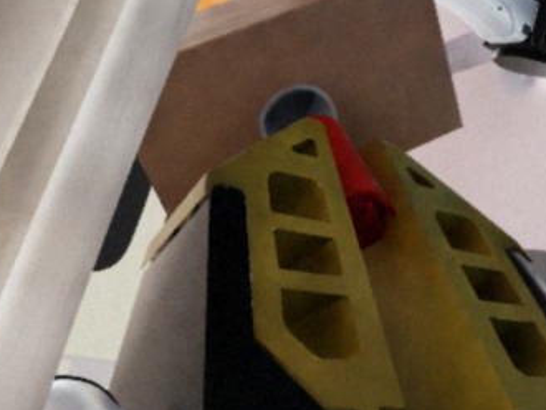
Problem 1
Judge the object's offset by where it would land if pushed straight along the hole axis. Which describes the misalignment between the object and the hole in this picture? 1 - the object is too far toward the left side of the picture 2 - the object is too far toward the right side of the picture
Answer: 2

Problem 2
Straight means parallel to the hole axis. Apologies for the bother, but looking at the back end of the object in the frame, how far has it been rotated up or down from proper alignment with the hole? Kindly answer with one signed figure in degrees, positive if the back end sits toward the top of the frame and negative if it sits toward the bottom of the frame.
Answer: -5°

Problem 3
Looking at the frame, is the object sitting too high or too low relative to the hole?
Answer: Too low

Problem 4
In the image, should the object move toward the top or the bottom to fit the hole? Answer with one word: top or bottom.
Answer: top
